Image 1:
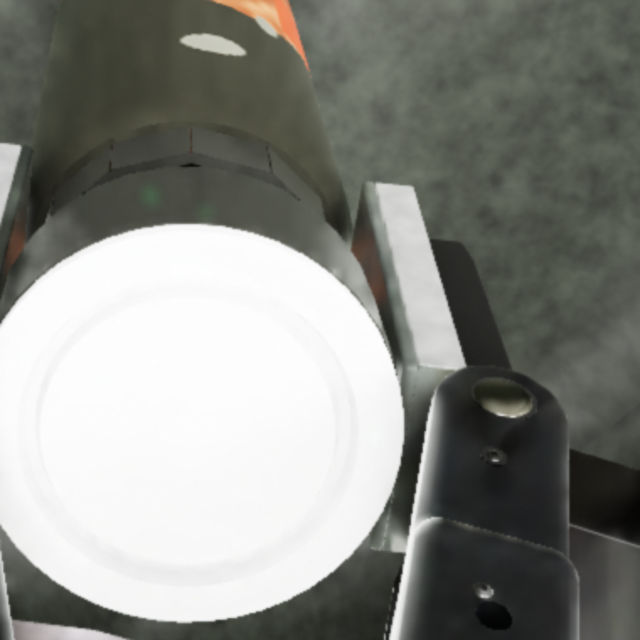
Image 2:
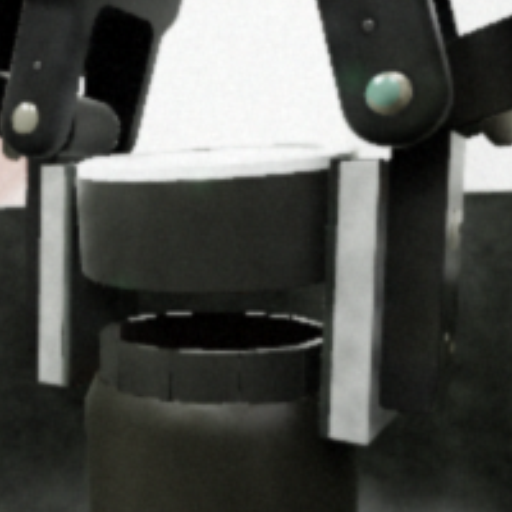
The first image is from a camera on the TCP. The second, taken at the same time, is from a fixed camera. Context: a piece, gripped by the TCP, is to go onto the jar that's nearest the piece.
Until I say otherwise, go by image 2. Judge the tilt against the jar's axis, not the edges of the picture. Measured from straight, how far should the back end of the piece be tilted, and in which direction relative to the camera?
6°, away from the camera
